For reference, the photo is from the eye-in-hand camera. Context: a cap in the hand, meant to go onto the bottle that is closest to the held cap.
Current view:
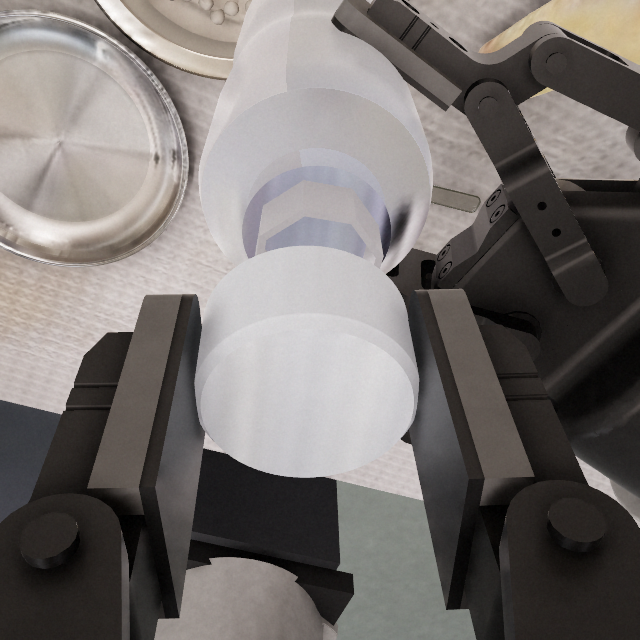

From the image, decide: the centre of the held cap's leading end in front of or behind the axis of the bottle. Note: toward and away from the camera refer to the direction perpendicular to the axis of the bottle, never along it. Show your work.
Leading end at [305, 330], bottle at [317, 269]
Gap along the axis ≈ 32.3 mm
Pushed straight on, it lands at [305, 229]
Its miss has a component of 39.7 px toward the viewer
Scale that way ≈ 4.53 px/mm
Offset = 39.7 / 4.53 = 8.8 mm
Answer: In front
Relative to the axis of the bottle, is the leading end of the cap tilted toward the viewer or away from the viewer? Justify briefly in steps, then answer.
Leading end at [305, 330]
10 mm back along its center line: [306, 375]
If it were straight, that would be at [305, 372]
The difference has a component of 3.9 px away from the viewer
At about 5.43 px/mm, that's 3.9 / 5.43 = 0.7 mm
Its back end leans asin(0.7 / 10) = 4° that way, so its leading end points toward the viewer
Answer: Toward
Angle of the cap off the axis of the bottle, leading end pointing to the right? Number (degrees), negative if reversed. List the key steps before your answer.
Leading end at [305, 330]
10 mm back along its center line: [306, 375]
If it were straight, that would be at [305, 372]
The difference has a component of 0.9 px to the right
At about 7.02 px/mm, that's 0.9 / 7.02 = 0.1 mm
Its back end leans asin(0.1 / 10) = 1° that way, so its leading end points to the left
Answer: -1
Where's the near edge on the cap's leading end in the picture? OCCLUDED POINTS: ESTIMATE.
[303, 245]
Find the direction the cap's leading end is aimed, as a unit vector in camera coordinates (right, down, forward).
[-0.03, -0.64, 0.77]
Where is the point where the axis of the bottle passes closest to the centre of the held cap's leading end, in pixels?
[320, 374]
